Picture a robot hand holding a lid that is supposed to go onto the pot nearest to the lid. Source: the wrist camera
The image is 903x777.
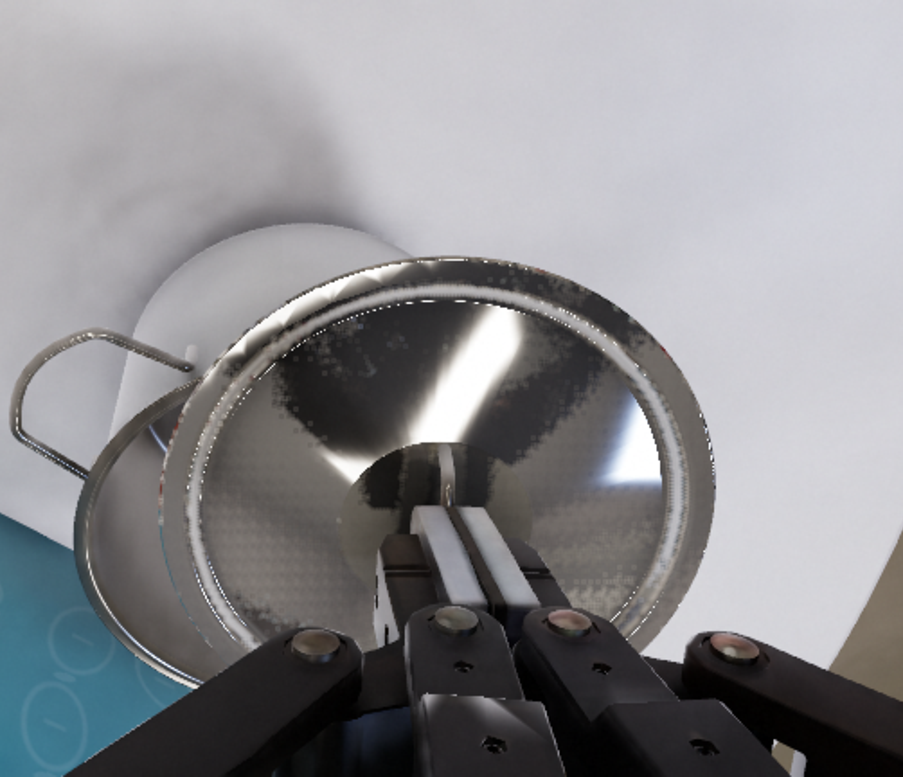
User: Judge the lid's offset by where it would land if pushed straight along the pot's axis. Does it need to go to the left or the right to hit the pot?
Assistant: left
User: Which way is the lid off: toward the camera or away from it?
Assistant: Toward the camera, 17 mm.
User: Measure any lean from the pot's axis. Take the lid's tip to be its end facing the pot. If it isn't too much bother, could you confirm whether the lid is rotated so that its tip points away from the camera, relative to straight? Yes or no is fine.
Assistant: Yes
